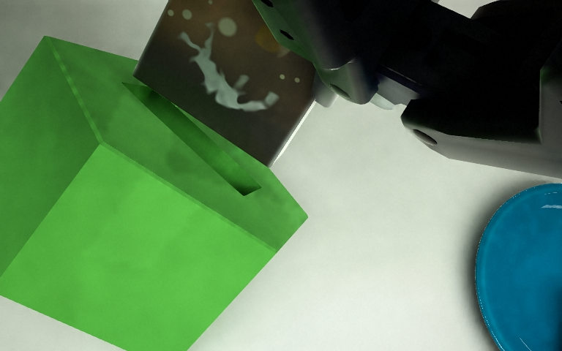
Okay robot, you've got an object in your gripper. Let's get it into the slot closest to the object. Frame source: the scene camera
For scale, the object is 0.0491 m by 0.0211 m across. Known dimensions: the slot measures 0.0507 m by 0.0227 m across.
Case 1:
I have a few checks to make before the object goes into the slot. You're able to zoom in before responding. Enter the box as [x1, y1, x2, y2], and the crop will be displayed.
[70, 30, 320, 280]
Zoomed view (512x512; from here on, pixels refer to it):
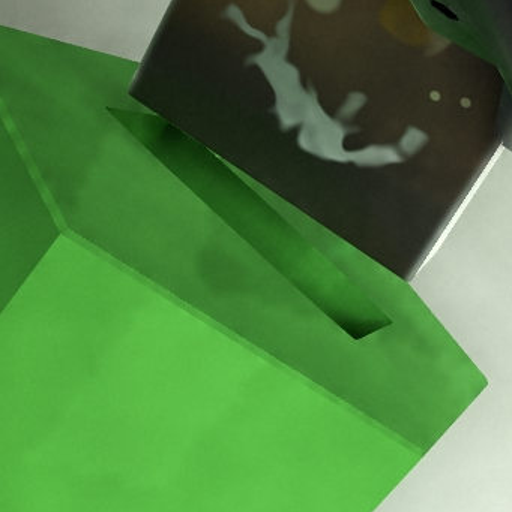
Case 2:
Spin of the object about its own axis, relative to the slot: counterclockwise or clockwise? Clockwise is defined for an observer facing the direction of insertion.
counterclockwise
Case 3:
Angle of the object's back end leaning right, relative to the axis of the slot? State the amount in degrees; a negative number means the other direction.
-8.0
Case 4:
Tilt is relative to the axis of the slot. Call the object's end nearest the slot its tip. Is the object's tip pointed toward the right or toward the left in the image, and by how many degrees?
Toward the right, 8.0°
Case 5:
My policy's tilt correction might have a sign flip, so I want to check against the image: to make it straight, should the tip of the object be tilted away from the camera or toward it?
The tip should be tilted toward the camera.
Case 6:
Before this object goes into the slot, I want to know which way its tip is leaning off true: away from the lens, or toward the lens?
Away from the lens
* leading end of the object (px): (288, 179)
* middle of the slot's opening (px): (256, 219)
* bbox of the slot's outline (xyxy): [100, 105, 395, 341]
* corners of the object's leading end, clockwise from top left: (122, 92), (184, 87), (434, 255), (408, 285)
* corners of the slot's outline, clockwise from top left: (100, 105), (175, 118), (395, 321), (353, 341)
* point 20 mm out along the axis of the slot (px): (337, 119)
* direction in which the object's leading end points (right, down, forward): [-0.53, 0.79, 0.31]
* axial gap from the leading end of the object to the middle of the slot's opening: 8.2 mm
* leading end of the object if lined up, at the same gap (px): (288, 179)
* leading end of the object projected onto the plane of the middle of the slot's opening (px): (256, 219)
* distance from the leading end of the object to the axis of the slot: 0.1 mm
